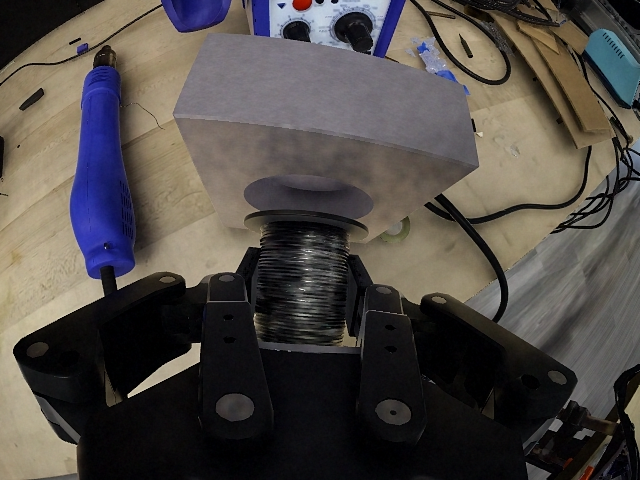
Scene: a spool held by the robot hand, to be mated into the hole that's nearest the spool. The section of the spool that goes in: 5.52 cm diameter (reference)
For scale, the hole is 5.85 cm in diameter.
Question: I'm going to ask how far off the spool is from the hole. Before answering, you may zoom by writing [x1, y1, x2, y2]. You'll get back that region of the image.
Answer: [180, 110, 480, 410]
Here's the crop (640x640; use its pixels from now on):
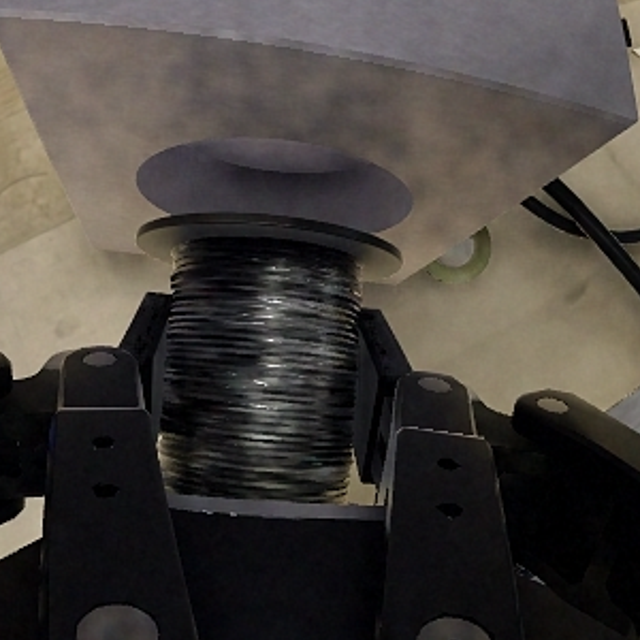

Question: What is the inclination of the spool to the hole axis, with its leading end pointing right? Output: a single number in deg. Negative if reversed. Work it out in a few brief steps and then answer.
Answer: Leading end at (269, 250)
30 mm back along its center line: (256, 396)
If it were straight, that would be at (255, 395)
The difference has a component of 0.5 px right
At about 5.03 px/mm, that's 0.5 / 5.03 = 0.1 mm
Its back end leans asin(0.1 / 30) = 0° that way
Final answer: 0

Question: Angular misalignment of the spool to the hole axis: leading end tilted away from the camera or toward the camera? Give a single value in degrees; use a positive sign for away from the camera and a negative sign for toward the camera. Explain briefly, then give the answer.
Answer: If it were straight, the spool would be seen about 74° from end-on
It's seen about 77° from end-on
Its back end leans 77 - 74 = 3° away from the camera, so its leading end points toward the camera
Final answer: -3
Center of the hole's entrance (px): (273, 199)
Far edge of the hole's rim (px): (269, 239)
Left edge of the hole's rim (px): (137, 187)
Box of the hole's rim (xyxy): [135, 137, 411, 241]
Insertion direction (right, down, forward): [0.08, -0.97, 0.24]
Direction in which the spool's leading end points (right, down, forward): [0.08, -0.98, 0.18]

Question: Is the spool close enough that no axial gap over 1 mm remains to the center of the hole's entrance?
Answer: No
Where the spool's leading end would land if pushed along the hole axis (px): (274, 200)
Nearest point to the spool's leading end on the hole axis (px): (268, 249)
